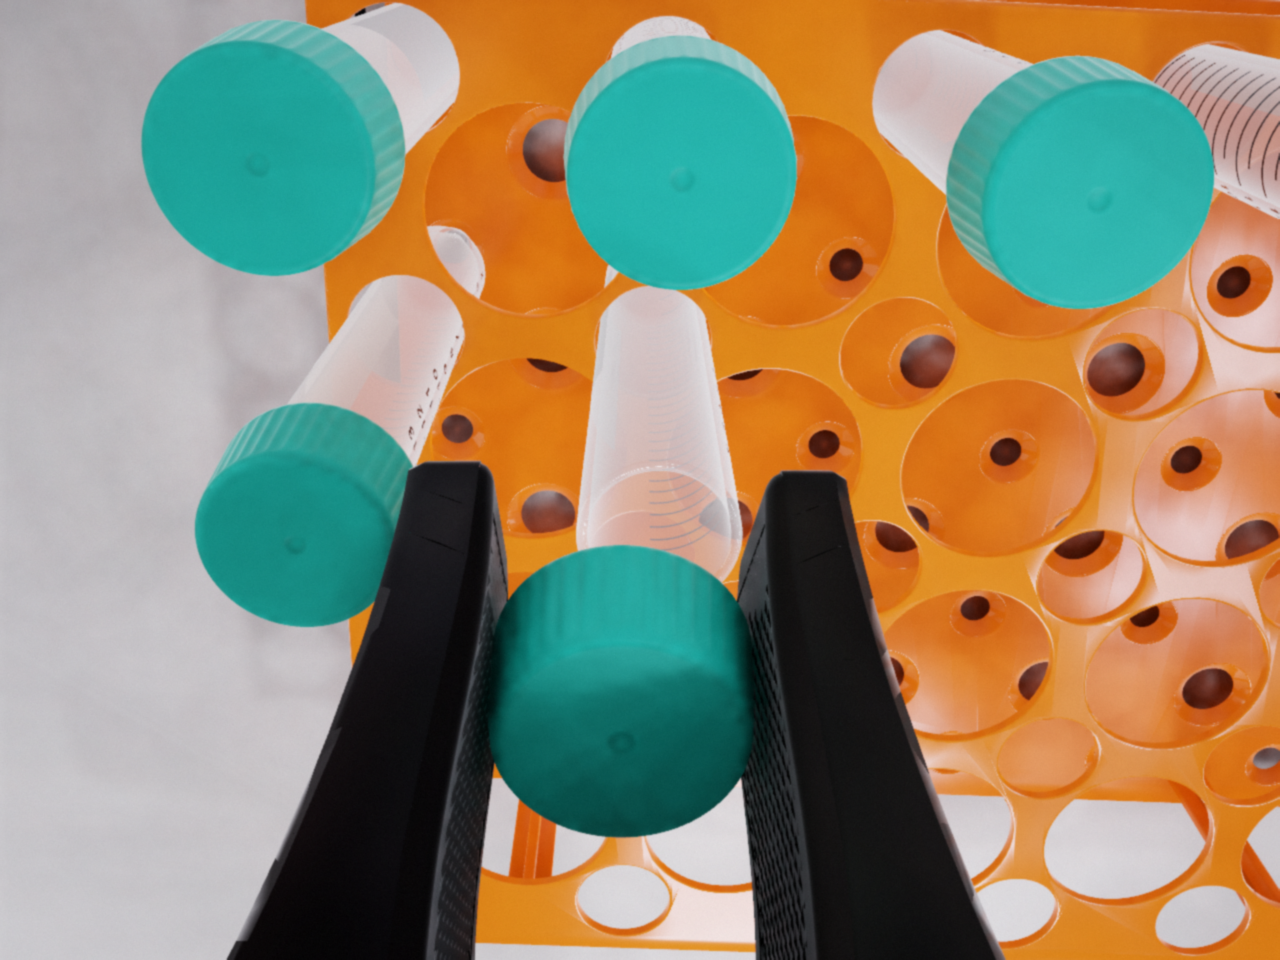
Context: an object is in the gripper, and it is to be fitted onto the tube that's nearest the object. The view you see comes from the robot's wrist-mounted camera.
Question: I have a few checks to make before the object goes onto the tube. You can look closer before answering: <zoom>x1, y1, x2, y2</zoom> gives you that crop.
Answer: <zoom>430, 400, 860, 830</zoom>
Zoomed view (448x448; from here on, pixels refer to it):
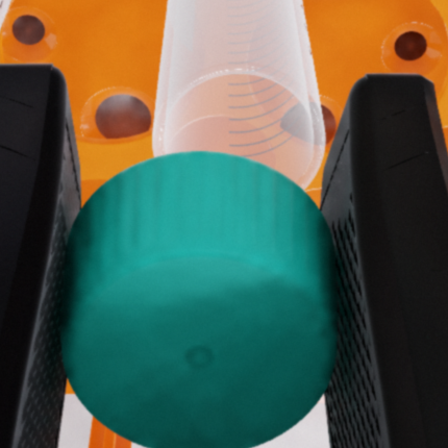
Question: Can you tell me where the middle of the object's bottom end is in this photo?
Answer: x=200, y=263
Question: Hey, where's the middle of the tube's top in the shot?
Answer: x=238, y=142
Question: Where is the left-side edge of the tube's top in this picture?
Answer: x=151, y=142
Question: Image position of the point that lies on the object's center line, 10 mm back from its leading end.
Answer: x=199, y=347
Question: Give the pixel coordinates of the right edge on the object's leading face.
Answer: x=335, y=262
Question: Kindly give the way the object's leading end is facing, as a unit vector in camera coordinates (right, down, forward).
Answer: [0.00, -0.48, 0.88]
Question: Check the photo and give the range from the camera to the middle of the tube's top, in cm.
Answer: 11.7 cm
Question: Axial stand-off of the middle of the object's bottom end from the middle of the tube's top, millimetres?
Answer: 21 mm
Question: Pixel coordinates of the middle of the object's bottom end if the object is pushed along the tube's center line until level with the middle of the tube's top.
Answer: x=203, y=138
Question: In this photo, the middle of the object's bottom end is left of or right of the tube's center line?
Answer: Left
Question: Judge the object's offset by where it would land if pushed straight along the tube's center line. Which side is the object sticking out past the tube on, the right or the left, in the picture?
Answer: left
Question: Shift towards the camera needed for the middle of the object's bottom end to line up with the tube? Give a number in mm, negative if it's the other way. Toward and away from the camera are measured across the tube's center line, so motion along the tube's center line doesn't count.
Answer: 0
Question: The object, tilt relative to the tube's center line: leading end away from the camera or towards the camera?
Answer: Towards
